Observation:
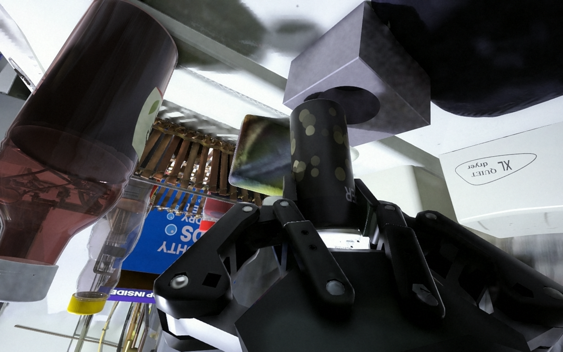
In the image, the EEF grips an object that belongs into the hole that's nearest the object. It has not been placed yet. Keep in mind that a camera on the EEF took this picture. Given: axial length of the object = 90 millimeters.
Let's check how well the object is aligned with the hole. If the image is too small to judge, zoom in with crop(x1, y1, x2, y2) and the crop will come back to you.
crop(150, 10, 380, 240)
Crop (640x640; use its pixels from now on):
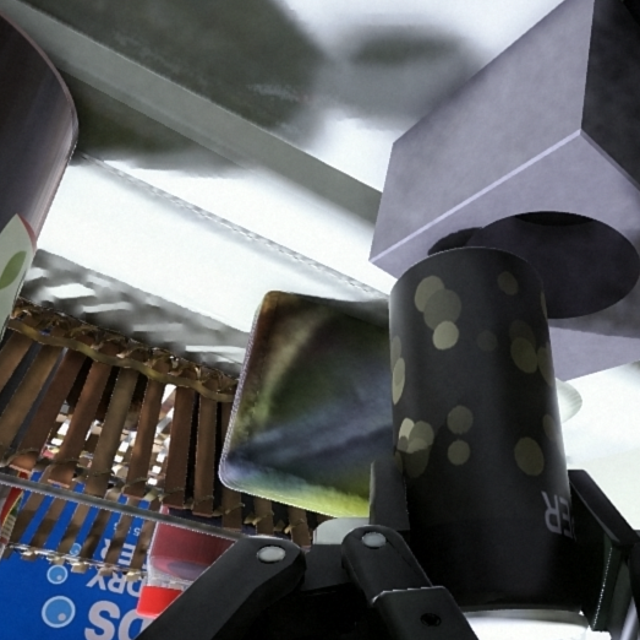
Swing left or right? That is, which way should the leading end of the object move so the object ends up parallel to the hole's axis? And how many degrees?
right, 13 deg
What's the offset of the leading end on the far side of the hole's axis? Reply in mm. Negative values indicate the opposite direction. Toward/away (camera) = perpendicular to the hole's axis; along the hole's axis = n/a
4.2
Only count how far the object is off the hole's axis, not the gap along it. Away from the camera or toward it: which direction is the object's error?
Away from the camera.
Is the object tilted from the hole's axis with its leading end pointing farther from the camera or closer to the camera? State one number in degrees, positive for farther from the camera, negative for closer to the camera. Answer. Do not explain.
1
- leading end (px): [463, 291]
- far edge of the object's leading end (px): [462, 331]
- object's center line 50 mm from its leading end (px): [482, 467]
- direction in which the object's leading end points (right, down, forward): [-0.04, -0.93, 0.35]
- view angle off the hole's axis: 55 deg
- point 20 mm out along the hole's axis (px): [539, 339]
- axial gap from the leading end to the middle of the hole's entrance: 5.7 mm
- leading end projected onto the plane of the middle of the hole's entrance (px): [466, 273]
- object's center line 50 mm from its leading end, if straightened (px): [436, 466]
